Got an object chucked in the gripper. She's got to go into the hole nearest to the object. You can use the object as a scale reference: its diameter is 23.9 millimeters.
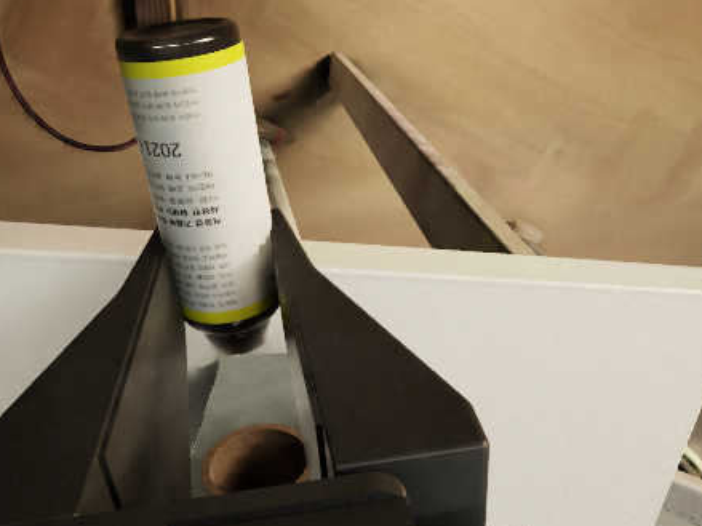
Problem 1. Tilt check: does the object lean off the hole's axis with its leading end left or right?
right
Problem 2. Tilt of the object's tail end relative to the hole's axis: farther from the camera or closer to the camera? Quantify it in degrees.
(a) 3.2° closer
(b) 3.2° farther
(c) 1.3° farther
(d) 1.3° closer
a
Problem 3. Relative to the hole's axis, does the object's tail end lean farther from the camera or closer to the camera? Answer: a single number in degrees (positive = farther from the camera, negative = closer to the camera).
-3.2
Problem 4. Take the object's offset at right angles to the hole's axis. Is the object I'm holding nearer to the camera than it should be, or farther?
It's farther than it should be.
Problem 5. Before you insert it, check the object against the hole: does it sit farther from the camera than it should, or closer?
Farther
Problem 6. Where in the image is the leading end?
(238, 334)
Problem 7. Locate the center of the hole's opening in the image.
(258, 461)
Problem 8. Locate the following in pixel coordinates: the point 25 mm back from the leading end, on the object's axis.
(219, 240)
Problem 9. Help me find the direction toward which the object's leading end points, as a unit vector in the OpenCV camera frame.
[0.11, 0.88, 0.45]
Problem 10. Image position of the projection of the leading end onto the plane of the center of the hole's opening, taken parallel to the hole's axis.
(257, 450)
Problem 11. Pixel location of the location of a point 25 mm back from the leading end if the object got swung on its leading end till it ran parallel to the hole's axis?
(223, 237)
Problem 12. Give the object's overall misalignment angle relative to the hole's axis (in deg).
3.7
